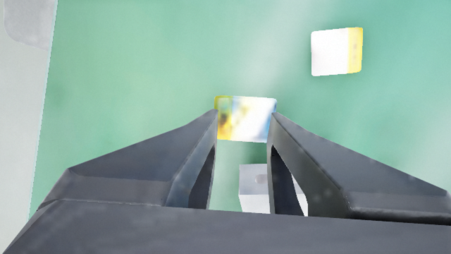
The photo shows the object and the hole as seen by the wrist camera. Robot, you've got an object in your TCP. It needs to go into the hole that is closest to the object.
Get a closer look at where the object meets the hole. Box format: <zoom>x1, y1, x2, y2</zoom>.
<zoom>160, 60, 340, 240</zoom>
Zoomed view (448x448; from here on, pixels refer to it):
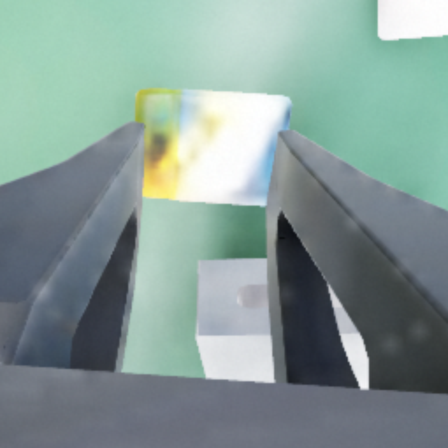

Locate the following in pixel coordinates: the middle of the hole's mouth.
[300, 295]

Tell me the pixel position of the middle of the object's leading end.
[203, 199]

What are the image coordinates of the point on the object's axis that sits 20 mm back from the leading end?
[212, 104]

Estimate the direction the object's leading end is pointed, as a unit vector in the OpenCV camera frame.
[-0.03, 0.75, 0.66]

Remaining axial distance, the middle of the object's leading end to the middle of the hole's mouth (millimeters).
33.7 mm

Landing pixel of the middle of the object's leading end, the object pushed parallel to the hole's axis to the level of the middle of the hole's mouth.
[221, 293]

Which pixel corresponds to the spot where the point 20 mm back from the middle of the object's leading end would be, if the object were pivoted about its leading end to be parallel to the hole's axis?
[189, 122]

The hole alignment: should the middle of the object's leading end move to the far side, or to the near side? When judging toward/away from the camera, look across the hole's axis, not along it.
near side

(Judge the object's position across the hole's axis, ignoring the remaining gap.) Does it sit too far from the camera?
Yes.

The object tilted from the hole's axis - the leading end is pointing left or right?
left

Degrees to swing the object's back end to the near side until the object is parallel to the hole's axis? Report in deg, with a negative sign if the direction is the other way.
11

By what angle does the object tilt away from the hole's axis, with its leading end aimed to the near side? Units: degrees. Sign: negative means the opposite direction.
11

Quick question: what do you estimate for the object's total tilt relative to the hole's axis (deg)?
15°
